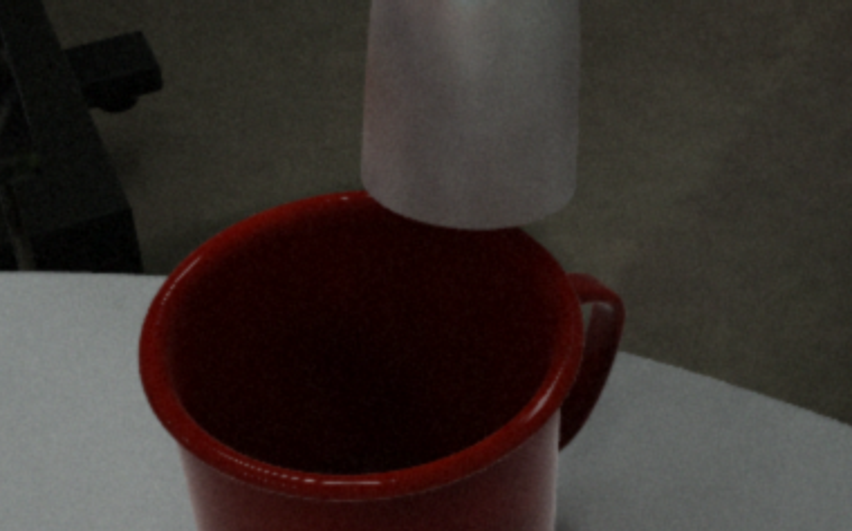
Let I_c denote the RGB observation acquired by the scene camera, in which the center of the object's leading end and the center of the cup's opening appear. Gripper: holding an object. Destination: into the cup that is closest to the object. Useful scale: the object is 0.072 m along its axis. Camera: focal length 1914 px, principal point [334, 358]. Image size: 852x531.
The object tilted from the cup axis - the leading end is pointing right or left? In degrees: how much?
left, 6°

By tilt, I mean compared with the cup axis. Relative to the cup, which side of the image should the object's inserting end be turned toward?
Right

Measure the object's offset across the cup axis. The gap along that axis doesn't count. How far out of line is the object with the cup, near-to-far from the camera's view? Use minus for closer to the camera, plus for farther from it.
+29 mm

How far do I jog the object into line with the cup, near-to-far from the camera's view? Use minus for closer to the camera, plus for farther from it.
-29 mm

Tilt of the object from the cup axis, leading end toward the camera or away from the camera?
toward

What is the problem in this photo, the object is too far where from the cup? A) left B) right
B

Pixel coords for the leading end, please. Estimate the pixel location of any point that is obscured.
[467, 180]

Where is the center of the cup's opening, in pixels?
[357, 326]

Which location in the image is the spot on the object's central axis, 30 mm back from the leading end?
[476, 47]

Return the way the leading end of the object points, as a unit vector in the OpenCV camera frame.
[-0.02, 0.85, 0.53]

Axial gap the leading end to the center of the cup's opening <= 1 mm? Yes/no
no

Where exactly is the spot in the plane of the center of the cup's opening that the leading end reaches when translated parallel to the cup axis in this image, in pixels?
[469, 229]
